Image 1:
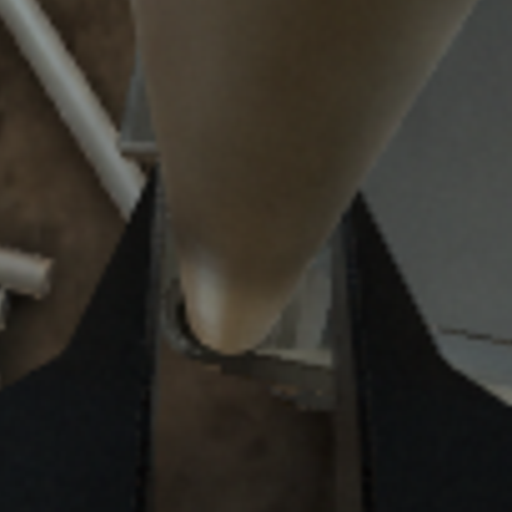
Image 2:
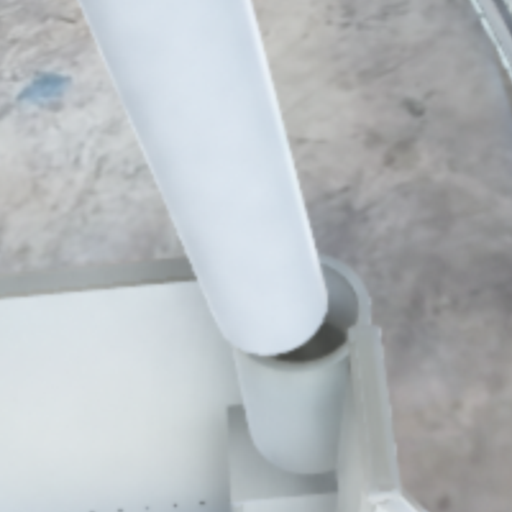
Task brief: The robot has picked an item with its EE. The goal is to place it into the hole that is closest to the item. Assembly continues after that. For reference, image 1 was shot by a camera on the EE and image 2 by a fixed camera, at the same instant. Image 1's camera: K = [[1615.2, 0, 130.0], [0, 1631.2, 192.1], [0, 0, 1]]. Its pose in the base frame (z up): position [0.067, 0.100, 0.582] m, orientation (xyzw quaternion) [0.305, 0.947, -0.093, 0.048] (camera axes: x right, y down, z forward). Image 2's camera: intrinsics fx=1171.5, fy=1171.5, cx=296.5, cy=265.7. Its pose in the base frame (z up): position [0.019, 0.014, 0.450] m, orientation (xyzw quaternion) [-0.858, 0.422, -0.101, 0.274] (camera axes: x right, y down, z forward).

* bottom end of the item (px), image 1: (231,307)
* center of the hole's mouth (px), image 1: (212,306)
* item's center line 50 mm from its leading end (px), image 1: (237,278)
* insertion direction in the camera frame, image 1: [0.15, 0.15, 0.98]
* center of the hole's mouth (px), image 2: (298,309)
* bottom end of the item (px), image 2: (271,305)
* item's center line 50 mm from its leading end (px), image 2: (175,24)
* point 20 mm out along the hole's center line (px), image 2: (288,215)
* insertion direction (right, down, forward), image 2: [0.06, 0.56, 0.83]
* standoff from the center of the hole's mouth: 2.0 mm
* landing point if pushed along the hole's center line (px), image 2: (272,313)
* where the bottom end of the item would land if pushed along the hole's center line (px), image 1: (232,308)

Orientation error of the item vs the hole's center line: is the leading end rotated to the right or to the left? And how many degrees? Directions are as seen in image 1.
left, 6 deg

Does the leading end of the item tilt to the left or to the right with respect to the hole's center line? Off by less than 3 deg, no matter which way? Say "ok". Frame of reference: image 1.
left

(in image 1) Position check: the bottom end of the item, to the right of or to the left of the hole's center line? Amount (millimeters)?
right, 3.3 mm

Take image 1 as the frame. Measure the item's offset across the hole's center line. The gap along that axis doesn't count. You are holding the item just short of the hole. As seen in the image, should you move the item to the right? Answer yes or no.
No

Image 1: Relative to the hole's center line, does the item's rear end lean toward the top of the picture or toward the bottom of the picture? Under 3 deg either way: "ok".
ok

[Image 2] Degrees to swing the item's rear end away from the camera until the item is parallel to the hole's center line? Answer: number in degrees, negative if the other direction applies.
1
